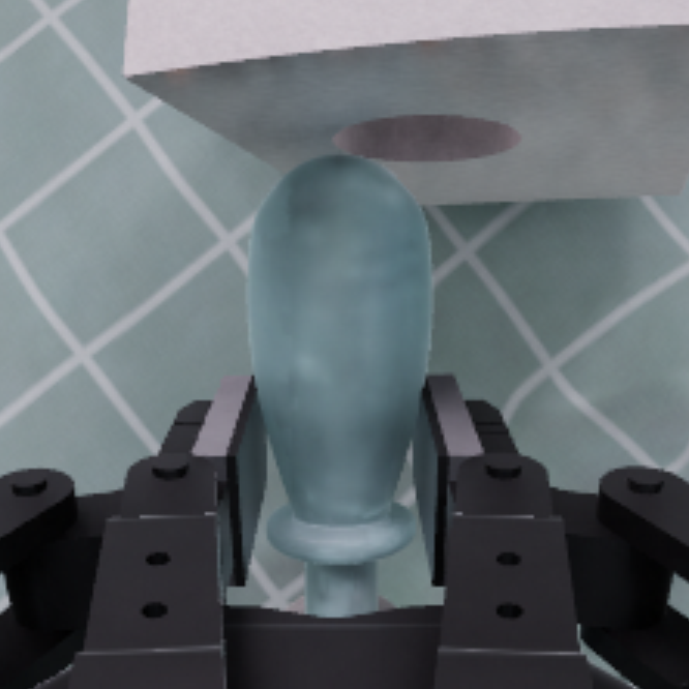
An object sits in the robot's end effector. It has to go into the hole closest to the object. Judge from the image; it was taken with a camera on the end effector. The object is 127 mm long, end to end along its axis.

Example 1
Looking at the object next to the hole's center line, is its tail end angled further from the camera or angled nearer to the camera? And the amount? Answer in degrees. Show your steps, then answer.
If it were straight, the object would be seen about 76° from end-on
It's seen about 85° from end-on
Its tail end leans 85 - 76 = 9° further from the camera, so its leading end points nearer to the camera
Answer: further, 9°
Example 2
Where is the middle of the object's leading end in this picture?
(340, 153)
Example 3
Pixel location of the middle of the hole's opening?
(427, 140)
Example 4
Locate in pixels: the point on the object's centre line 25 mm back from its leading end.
(340, 300)
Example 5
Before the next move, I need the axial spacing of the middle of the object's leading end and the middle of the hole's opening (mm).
2.4 mm
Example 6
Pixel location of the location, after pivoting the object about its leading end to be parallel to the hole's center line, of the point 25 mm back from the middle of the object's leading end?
(339, 300)
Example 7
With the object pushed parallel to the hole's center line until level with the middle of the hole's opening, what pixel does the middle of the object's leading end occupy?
(340, 139)
